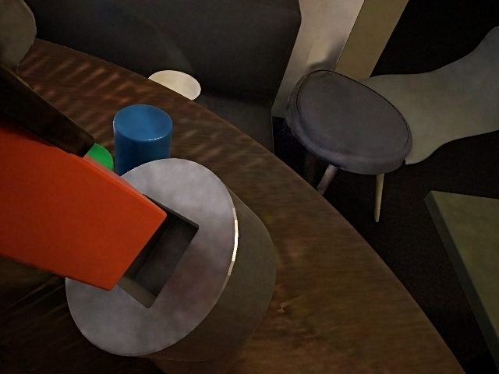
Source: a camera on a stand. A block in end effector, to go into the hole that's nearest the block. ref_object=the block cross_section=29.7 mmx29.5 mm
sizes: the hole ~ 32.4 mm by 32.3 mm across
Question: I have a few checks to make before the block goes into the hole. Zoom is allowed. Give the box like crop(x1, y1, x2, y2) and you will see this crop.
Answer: crop(0, 64, 310, 374)
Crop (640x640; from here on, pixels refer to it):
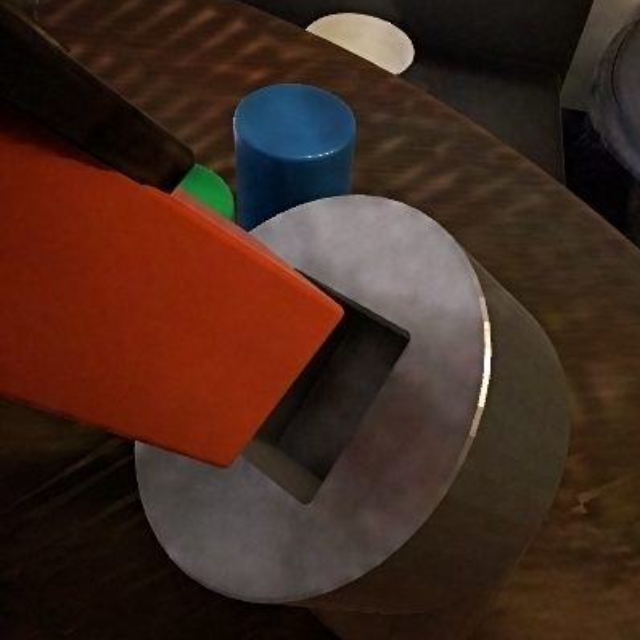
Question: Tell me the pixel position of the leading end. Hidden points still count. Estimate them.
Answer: (243, 345)
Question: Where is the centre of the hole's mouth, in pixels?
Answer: (298, 377)
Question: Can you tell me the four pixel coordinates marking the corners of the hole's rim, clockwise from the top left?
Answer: (291, 265), (414, 334), (307, 508), (191, 416)
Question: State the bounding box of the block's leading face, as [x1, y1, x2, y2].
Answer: [147, 237, 350, 474]
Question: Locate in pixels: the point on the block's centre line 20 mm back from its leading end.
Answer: (145, 296)
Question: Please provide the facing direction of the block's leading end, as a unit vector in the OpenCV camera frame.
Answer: [0.43, 0.44, 0.78]
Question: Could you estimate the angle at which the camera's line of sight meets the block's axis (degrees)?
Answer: 49.4
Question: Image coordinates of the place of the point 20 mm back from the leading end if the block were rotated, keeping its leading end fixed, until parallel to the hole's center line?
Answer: (151, 301)
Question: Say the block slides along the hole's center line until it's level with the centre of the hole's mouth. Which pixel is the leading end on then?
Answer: (292, 369)
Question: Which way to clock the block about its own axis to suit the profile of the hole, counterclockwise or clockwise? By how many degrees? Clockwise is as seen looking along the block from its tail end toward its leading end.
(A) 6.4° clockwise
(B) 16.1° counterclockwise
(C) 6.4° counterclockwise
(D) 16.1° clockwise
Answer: C
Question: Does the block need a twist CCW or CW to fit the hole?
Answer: It needs a 6.4° twist CCW.
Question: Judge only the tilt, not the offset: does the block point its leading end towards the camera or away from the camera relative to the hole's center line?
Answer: Towards
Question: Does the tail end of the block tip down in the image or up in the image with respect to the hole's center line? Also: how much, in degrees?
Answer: 0.7° up
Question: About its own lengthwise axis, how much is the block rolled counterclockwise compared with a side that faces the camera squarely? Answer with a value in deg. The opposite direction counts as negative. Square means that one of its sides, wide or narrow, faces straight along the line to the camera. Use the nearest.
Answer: -11.4
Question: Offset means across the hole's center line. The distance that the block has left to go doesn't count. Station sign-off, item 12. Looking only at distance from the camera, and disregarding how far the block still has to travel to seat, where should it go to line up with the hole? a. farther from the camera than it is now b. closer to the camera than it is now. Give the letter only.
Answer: b
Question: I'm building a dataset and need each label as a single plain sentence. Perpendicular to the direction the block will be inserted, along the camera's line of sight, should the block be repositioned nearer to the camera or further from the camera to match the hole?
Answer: It should be repositioned nearer to the camera.
